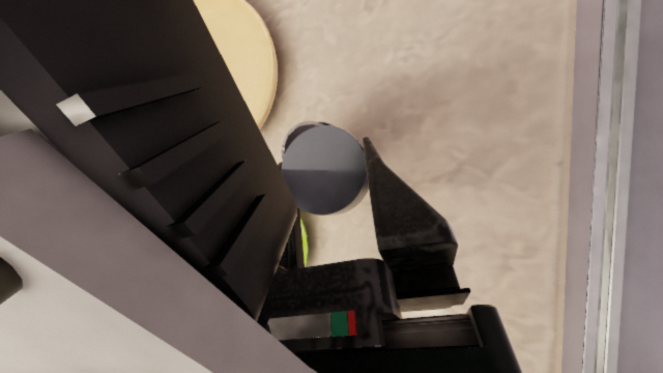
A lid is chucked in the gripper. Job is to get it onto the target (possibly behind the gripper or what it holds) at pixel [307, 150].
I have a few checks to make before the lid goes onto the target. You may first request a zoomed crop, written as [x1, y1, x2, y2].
[240, 70, 450, 280]
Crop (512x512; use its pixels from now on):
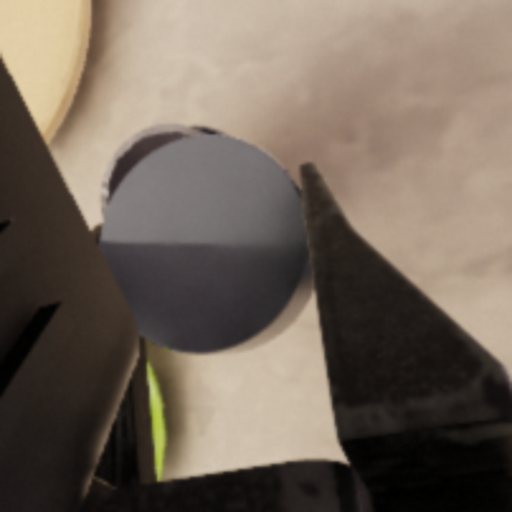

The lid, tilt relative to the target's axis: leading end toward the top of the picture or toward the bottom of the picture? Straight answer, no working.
Down

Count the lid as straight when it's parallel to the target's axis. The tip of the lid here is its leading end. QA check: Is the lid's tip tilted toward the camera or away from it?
The tip is tilted 4° toward the camera.

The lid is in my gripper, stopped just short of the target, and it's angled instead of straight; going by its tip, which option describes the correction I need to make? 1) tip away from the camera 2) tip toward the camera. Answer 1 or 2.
1

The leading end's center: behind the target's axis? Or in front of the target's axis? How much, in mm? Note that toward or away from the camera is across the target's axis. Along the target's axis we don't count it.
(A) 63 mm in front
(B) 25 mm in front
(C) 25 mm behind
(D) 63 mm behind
B

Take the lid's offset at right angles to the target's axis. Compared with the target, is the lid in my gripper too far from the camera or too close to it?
It's too close to the camera.
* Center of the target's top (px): [165, 195]
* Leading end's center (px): [221, 254]
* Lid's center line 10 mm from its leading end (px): [208, 247]
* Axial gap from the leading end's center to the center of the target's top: 15 mm
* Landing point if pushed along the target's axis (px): [236, 257]
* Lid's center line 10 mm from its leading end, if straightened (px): [210, 252]
